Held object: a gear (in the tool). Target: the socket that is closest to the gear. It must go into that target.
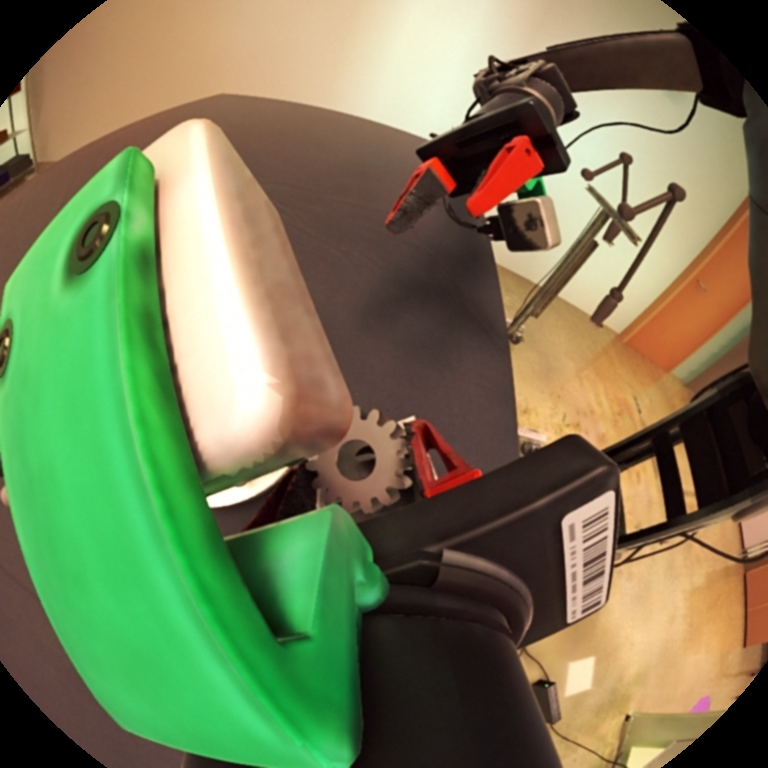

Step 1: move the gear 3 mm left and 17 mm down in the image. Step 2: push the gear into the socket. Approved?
No. Tilt the gear's tail end 6 degrees up in the image, pivoting on its leading end. Then make that move, and slide it straight in.
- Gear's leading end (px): (370, 461)
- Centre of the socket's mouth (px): (368, 499)
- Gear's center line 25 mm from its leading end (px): (355, 460)
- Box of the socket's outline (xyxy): [324, 454, 415, 544]
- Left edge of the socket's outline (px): (324, 498)
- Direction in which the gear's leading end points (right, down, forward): [0.18, 0.26, 0.95]
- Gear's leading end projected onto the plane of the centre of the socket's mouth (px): (374, 464)
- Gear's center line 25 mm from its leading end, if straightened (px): (354, 452)
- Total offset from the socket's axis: 17 mm
